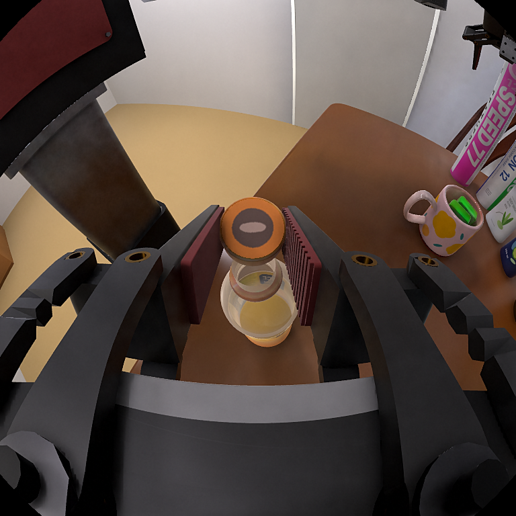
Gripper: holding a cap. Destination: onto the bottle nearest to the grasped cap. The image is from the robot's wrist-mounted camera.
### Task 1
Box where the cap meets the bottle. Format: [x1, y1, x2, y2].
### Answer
[170, 170, 320, 320]
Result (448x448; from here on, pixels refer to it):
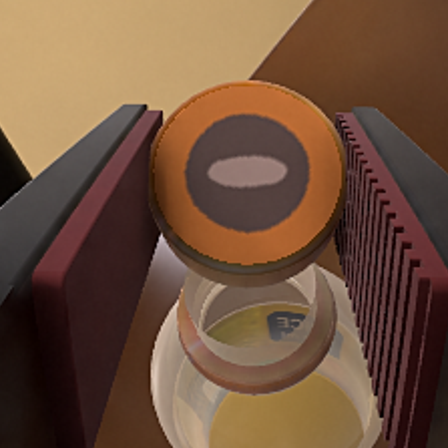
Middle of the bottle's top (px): (254, 306)
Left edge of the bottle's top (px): (177, 322)
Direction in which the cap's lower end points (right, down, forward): [-0.02, 0.17, 0.98]
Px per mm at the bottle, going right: 4.8
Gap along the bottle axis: 3.3 cm
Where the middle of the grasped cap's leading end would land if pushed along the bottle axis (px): (262, 275)
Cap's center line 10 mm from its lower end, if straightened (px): (241, 162)
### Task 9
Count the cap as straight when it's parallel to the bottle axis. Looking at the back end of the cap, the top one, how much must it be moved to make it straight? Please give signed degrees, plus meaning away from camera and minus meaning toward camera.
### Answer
+17°
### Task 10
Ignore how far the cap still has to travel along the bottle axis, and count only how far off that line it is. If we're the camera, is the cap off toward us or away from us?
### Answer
away from us
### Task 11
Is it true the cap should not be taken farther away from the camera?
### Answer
Yes
